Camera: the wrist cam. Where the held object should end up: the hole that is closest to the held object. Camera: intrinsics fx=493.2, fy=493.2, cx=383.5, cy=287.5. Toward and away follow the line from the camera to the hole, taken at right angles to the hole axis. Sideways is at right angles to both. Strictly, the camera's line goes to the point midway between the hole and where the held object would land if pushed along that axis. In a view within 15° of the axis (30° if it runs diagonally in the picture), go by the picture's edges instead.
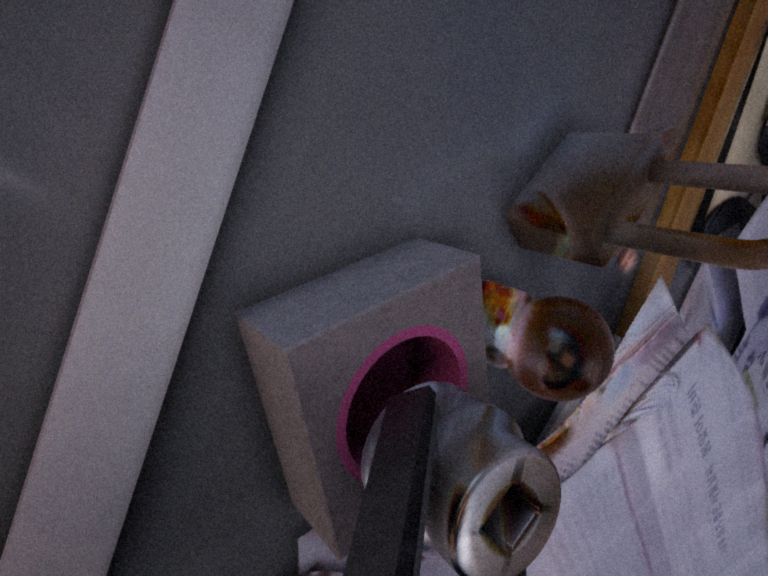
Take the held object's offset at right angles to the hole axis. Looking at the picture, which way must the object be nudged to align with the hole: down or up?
Up
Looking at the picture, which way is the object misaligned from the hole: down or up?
Down
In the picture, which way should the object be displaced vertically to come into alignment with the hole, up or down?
Up
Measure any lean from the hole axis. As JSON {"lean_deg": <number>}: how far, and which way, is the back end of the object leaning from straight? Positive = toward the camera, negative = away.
{"lean_deg": 11}
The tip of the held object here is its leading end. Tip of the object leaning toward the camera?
No
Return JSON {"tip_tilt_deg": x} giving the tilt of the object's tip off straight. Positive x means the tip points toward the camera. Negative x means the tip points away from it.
{"tip_tilt_deg": -11}
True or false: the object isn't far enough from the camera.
False
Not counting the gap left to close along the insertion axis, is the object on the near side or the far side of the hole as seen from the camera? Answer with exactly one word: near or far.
far
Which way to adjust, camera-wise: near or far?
Near.
